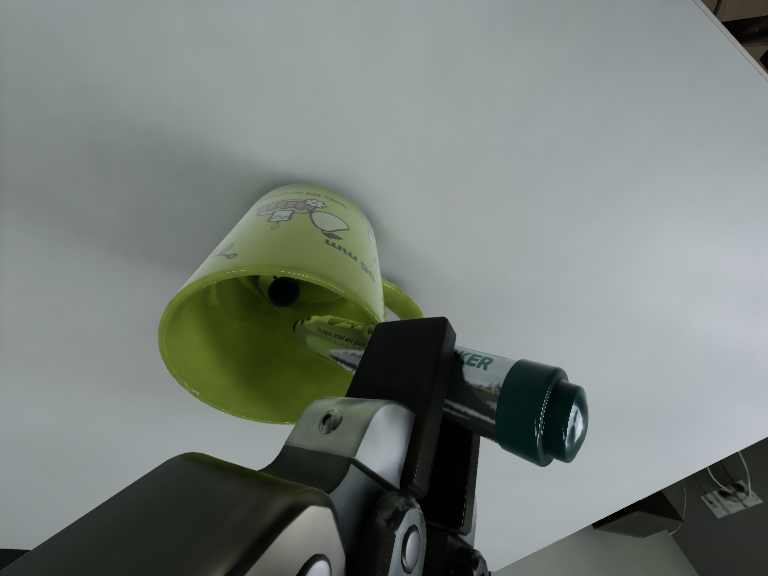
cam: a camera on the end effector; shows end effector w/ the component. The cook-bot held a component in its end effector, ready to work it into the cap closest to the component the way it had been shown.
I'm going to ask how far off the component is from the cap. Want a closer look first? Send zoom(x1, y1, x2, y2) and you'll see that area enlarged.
zoom(210, 250, 340, 380)
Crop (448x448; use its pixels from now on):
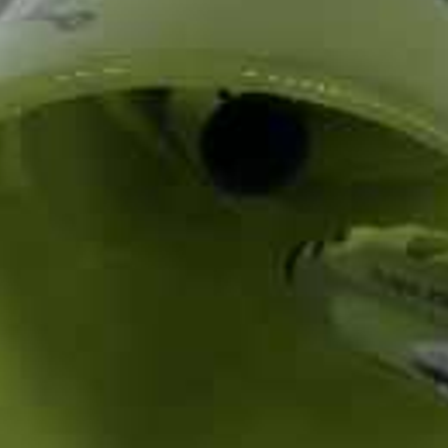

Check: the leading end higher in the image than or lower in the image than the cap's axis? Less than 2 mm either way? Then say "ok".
lower

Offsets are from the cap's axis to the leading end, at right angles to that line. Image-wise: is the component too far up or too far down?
Too far down

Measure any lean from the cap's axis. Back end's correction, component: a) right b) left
b

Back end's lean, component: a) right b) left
a

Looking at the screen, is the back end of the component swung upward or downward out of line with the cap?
upward

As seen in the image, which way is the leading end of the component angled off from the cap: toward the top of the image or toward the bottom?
bottom

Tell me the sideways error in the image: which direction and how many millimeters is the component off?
Left, 5.7 mm

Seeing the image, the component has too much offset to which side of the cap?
The left

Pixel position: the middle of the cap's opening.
[255, 144]

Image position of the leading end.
[296, 262]

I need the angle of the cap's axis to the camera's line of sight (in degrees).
21 degrees

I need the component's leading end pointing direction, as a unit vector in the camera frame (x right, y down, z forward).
[-0.69, -0.08, 0.72]

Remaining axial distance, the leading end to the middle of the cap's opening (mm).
35.7 mm

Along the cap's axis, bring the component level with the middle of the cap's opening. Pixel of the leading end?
[223, 193]

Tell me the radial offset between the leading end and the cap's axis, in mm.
9.2 mm
